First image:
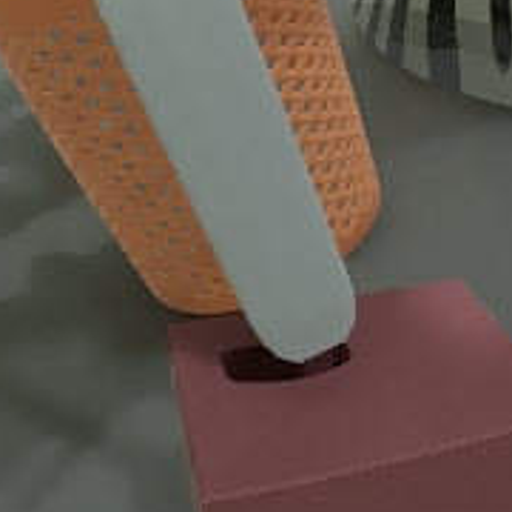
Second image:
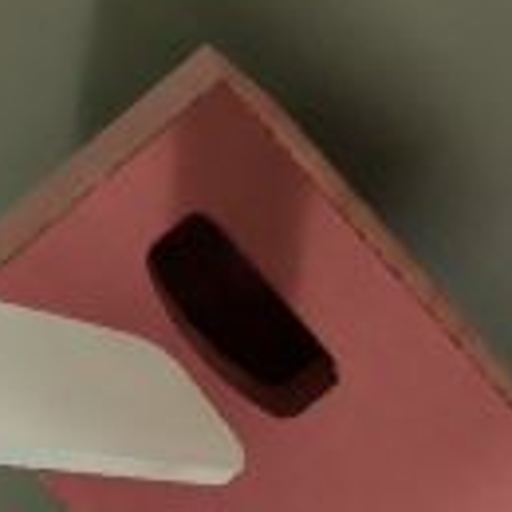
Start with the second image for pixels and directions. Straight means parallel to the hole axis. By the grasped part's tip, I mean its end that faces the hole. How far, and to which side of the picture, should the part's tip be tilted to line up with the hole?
13° to the left

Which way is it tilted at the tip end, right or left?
right

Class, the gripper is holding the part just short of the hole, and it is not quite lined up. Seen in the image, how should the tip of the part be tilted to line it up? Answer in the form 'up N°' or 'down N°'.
up 14°

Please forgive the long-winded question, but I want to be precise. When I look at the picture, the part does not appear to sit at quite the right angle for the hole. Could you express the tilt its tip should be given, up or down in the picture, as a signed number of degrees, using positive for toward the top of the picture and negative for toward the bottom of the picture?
+14°

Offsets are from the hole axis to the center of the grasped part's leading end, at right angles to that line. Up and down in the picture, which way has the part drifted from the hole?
Down

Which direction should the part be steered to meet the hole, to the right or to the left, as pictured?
It should be steered to the right.

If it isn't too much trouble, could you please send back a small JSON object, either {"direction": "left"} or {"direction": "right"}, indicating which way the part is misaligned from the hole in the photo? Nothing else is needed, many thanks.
{"direction": "left"}
